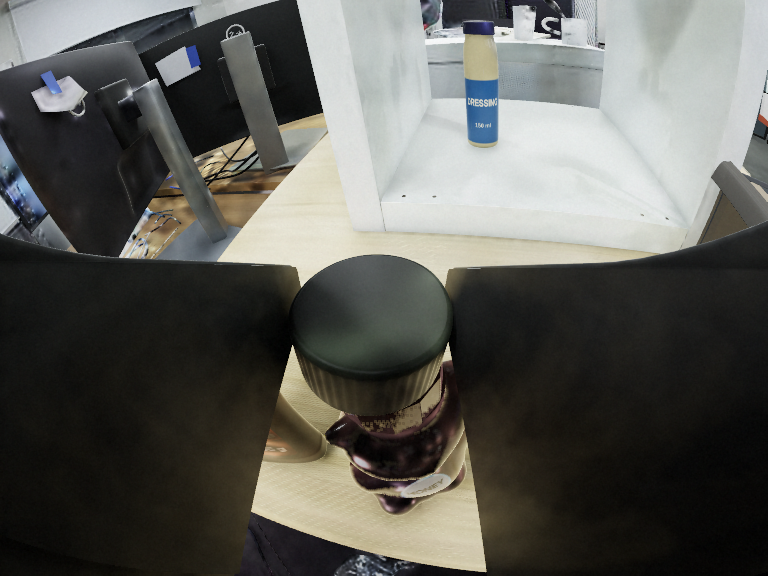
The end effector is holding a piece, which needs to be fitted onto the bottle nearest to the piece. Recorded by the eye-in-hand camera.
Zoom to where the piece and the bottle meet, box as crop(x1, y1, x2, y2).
crop(240, 220, 500, 480)
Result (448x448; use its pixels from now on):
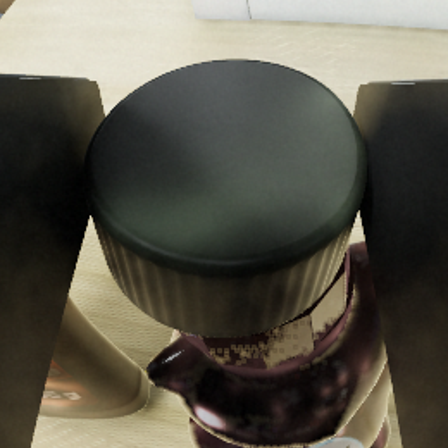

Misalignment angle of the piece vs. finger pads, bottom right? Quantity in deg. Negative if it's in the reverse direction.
0

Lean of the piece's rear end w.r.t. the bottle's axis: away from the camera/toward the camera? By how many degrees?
Toward, 5°

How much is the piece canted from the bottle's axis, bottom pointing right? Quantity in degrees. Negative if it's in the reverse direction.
-8

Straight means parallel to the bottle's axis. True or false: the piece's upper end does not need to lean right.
true

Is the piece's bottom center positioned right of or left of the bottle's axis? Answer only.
Left

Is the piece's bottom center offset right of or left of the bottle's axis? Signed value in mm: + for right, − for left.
-2

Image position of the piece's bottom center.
[225, 223]

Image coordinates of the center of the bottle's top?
[244, 240]

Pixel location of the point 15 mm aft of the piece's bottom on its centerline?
[223, 167]

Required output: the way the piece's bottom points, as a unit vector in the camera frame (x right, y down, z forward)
[-0.01, 0.66, 0.75]

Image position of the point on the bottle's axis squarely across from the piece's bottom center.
[239, 222]

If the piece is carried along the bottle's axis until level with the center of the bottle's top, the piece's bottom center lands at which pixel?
[231, 241]

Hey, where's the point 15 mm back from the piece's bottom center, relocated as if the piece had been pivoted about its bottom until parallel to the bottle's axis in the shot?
[206, 163]
